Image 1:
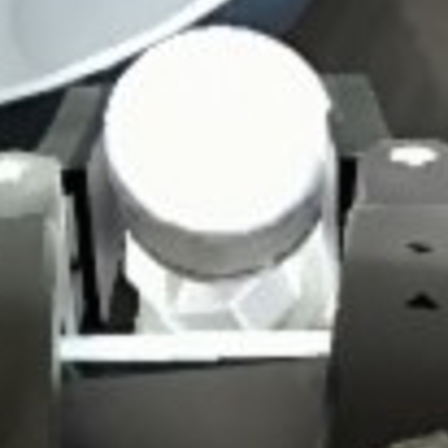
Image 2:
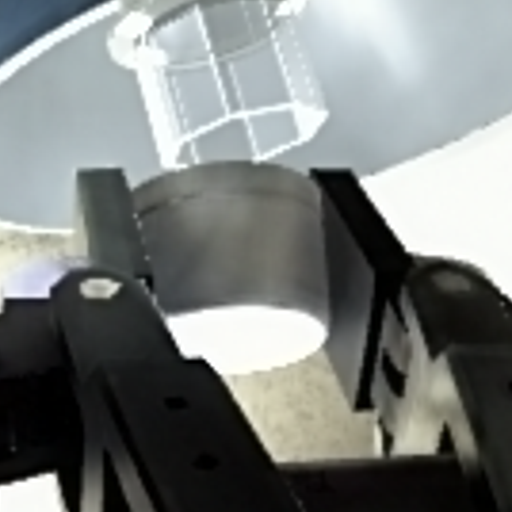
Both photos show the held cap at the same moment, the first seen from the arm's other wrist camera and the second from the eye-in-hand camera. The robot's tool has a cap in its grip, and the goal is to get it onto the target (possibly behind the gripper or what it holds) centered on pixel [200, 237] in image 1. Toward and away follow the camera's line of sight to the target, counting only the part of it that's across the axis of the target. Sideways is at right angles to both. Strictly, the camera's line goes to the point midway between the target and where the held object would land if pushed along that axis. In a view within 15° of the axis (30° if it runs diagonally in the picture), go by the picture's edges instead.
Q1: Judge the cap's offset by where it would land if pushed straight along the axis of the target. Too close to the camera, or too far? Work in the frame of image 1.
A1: Too far.

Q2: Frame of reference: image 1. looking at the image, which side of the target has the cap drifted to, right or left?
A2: right

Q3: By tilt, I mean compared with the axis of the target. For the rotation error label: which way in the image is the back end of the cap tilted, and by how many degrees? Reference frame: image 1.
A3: Right, 6°

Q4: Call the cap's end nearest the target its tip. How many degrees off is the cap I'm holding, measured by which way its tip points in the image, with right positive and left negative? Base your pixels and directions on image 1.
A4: -6°

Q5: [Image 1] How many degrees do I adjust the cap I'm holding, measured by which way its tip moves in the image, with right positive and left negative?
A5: 6°

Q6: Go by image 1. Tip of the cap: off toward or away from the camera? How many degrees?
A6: Away, 14°

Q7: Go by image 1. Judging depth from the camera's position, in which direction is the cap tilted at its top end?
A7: Toward the camera's position
